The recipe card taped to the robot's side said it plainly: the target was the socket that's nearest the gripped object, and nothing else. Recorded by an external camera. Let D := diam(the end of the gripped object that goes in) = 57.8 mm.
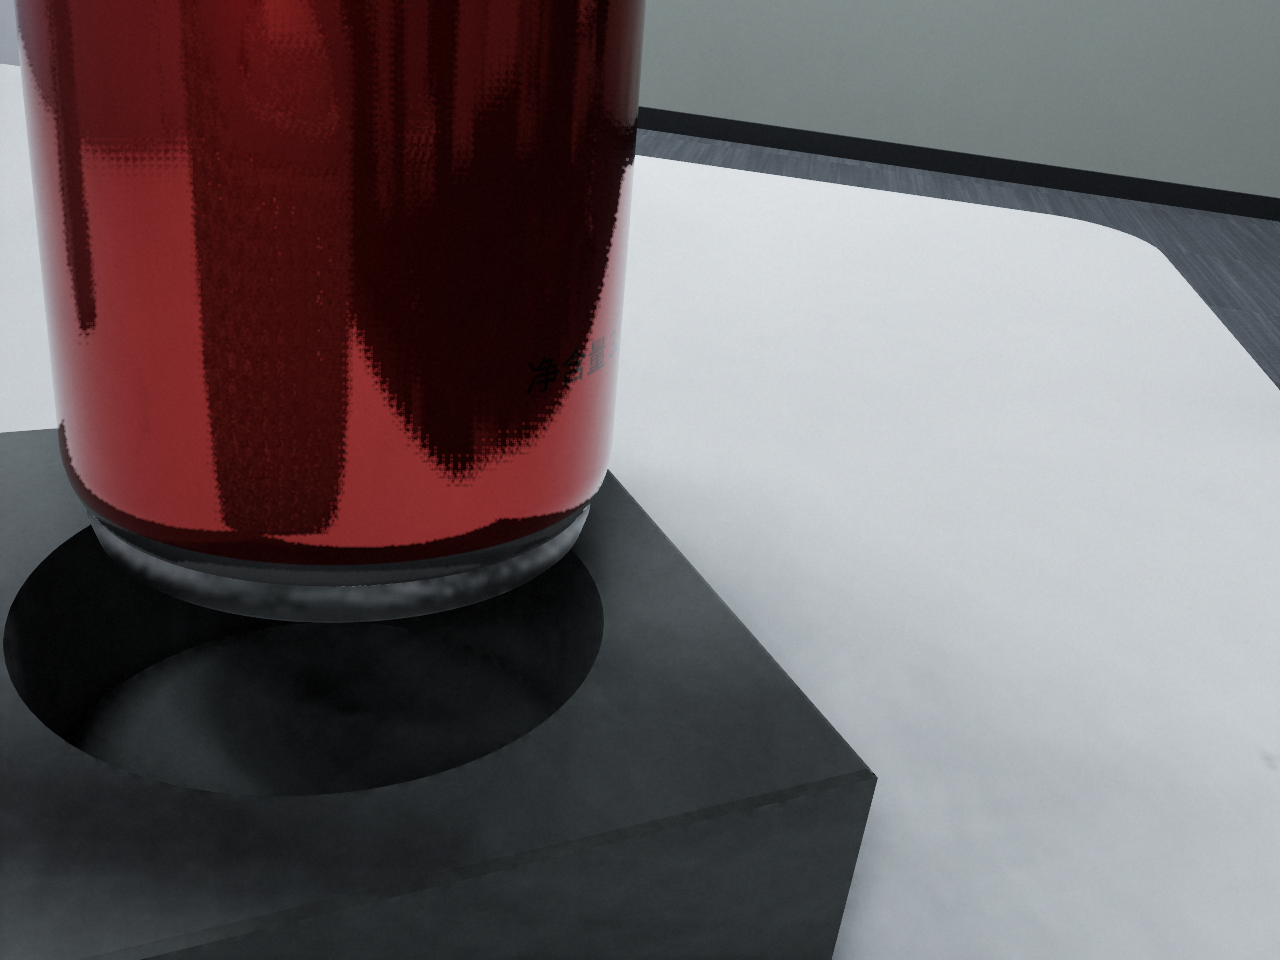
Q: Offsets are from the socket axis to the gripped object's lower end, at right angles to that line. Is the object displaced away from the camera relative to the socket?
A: Yes
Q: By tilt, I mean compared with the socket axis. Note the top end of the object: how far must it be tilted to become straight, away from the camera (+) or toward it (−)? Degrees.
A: -5°
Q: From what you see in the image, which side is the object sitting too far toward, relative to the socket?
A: The right
